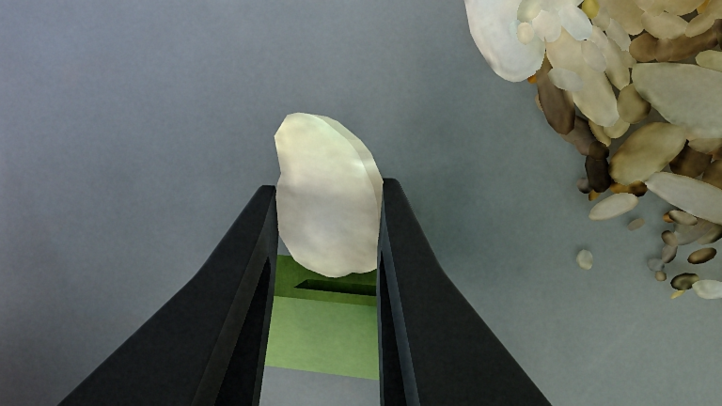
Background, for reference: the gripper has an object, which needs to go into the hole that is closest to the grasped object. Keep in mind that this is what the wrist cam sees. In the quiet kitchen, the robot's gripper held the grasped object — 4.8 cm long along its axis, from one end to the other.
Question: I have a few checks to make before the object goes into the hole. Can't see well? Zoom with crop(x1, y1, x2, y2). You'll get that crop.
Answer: crop(130, 70, 460, 400)
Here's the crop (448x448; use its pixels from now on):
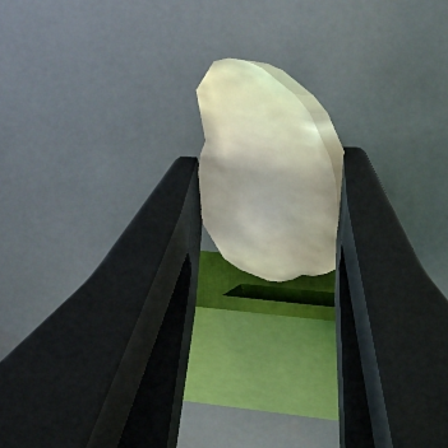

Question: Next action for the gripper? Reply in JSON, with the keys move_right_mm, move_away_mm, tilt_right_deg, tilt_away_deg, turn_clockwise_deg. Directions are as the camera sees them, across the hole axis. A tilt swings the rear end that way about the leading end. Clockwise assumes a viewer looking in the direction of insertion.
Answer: {"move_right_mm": 1.6, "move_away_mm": -2.9, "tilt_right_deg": 0, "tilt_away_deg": 1, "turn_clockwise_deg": 0}
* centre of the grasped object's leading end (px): (284, 278)
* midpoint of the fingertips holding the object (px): (269, 177)
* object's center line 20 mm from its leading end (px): (271, 200)
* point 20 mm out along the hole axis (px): (284, 217)
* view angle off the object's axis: 39 deg
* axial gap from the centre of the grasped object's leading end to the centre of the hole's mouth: 1.7 mm
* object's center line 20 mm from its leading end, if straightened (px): (271, 199)
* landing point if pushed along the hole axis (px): (285, 284)
